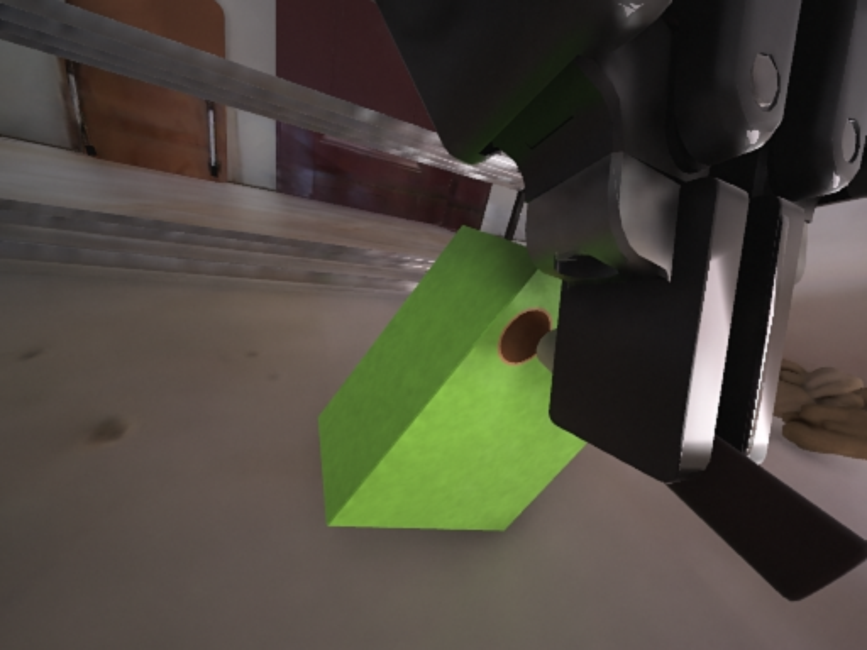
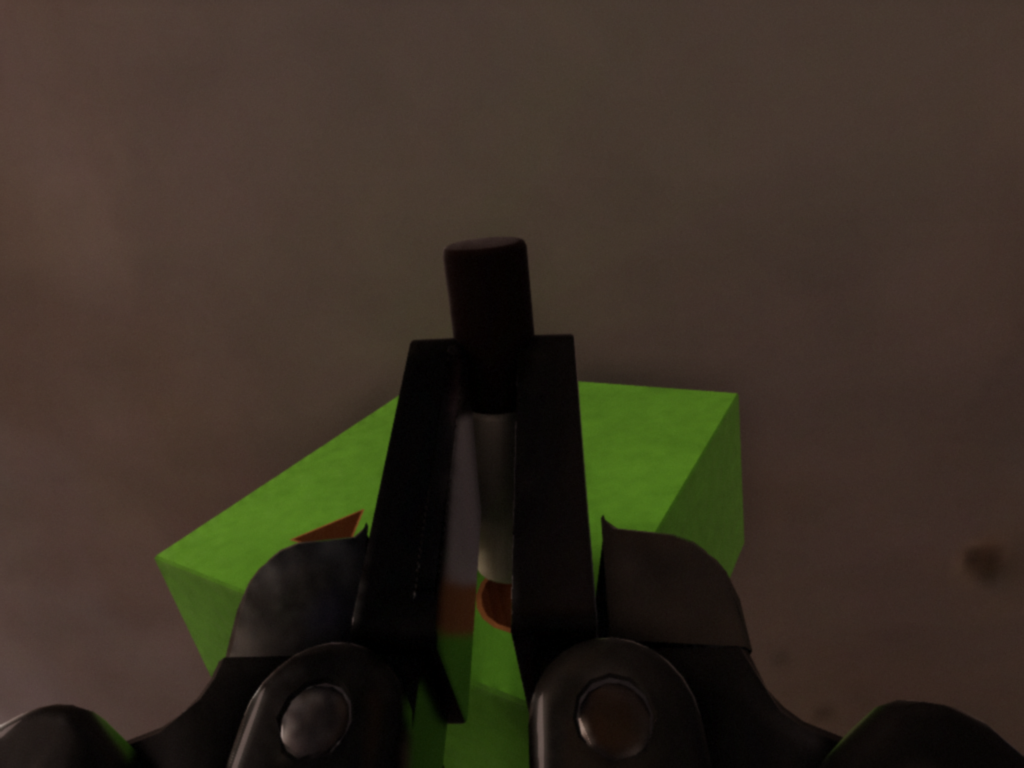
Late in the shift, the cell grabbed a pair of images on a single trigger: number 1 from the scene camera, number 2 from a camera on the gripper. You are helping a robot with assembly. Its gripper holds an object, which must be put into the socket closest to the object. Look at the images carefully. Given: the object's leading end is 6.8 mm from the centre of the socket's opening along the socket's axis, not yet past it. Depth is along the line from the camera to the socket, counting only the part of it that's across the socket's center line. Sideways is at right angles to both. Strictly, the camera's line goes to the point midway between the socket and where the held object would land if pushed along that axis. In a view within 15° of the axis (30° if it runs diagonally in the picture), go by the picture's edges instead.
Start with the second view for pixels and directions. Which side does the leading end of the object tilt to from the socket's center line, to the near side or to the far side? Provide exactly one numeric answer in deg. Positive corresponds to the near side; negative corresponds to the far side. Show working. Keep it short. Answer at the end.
Leading end at x=510, y=563
30 mm back along its center line: x=498, y=361
If it were straight, that would be at x=469, y=367
The difference has a component of 1.6 px to the far side
At about 2.82 px/mm, that's 1.6 / 2.82 = 0.6 mm
Its back end leans asin(0.6 / 30) = 1° that way, so its leading end points to the near side
=> 1

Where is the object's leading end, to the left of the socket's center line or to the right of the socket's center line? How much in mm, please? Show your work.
Leading end at x=510, y=563, socket at x=532, y=590
Gap along the axis ≈ 6.8 mm
Pushed straight in, it lands at x=518, y=600
Its miss has a component of 15.5 px left
Scale that way ≈ 6.85 px/mm
Offset = 15.5 / 6.85 = 2.3 mm
=> Left, 2.3 mm

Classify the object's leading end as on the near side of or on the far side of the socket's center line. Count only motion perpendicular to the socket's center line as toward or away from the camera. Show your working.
The second view: leading end at x=510, y=563, socket at x=532, y=590
The first view: leading end at x=553, y=344, socket at x=525, y=337
Let g be the gap along the axis, d the offset away from the second view's camera, and s the offset to the right in the second view
s ≈ -2.3 mm
In the second view it looks 4.2 mm out along the axis: 0.76 g + 0.65 d + 0.01 s = 4.2
In the first view it looks -2.5 mm across the axis (down is positive): 0.8 d + 0.6 s = -2.5
Solving: g = 6.8 mm, d = -1.4 mm
=> Near side

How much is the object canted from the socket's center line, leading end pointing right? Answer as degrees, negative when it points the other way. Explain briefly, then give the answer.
Leading end at x=510, y=563
30 mm back along its center line: x=498, y=361
If it were straight, that would be at x=469, y=367
The difference has a component of 30.4 px right
At about 8.09 px/mm, that's 30.4 / 8.09 = 3.8 mm
Its back end leans asin(3.8 / 30) = 7° that way, so its leading end points left
=> -7
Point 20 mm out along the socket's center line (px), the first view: x=592, y=386
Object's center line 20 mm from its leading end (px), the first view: x=625, y=406
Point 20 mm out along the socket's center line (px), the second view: x=509, y=474
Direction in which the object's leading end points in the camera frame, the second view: [0.05, 0.93, 0.36]
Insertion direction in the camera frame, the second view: [0.17, 0.91, 0.38]
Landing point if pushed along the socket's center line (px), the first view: x=534, y=331

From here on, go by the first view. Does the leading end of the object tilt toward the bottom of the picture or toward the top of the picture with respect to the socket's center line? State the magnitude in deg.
Up, 5°

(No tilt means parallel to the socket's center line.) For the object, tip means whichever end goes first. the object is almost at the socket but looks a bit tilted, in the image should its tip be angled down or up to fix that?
its tip should be angled down.

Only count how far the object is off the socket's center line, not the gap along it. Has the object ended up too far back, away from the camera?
Yes
